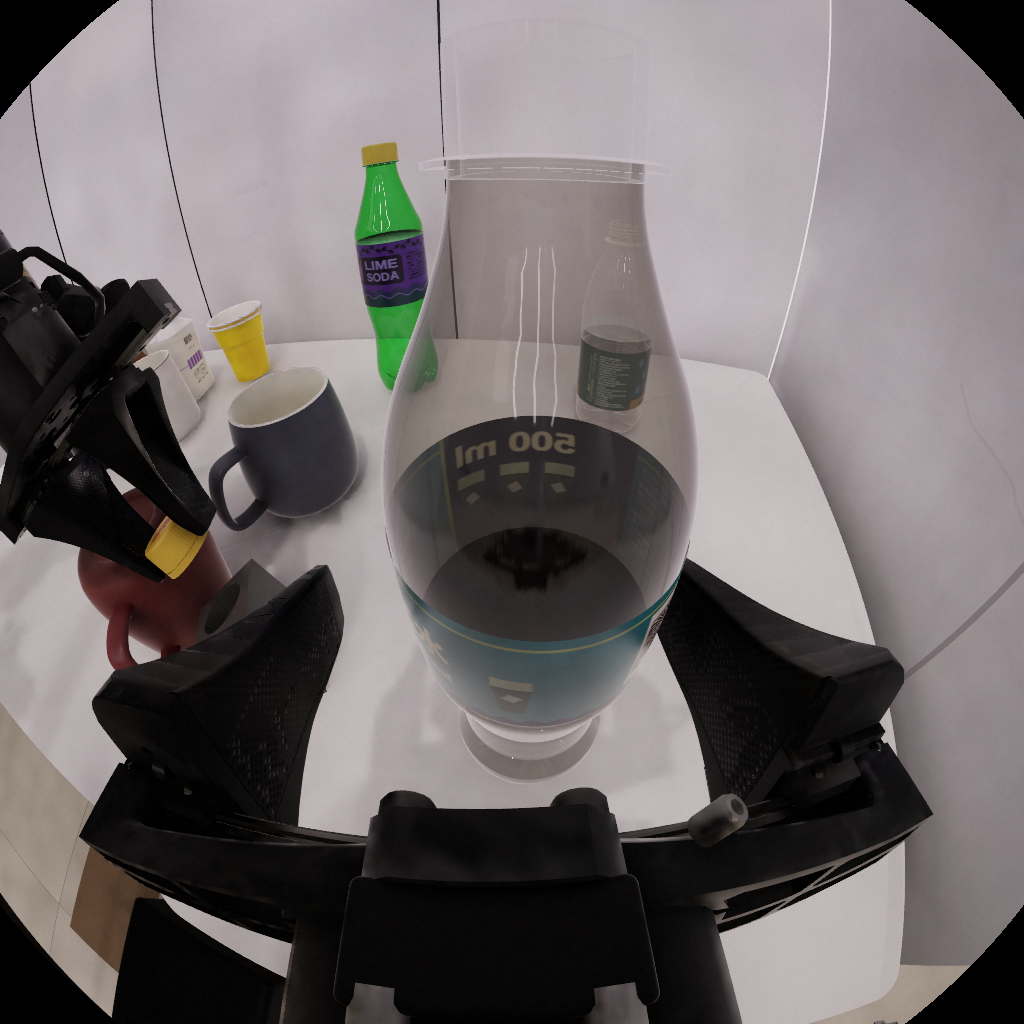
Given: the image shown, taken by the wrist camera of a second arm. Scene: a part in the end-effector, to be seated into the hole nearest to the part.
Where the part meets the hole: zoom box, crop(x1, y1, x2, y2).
crop(130, 490, 340, 700)
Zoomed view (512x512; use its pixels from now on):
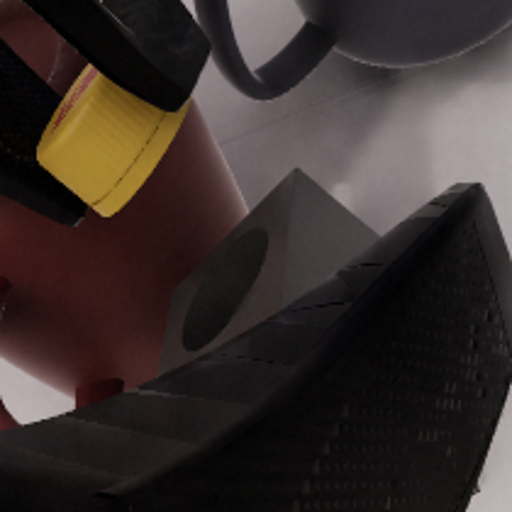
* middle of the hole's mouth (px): (223, 288)
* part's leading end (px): (146, 149)
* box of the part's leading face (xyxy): [101, 84, 193, 217]
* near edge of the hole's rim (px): (242, 304)
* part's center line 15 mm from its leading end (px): (87, 100)
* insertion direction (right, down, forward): [0.47, 0.65, 0.60]
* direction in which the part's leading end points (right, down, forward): [0.47, 0.62, 0.63]
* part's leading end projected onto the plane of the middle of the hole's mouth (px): (277, 258)
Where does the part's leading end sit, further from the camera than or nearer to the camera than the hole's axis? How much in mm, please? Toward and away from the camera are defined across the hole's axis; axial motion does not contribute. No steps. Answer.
nearer, 18 mm
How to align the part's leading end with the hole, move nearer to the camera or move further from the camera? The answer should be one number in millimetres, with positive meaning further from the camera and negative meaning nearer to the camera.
18
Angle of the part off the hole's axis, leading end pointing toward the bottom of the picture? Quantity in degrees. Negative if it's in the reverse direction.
-2
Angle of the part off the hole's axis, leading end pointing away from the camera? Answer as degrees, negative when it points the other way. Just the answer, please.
1
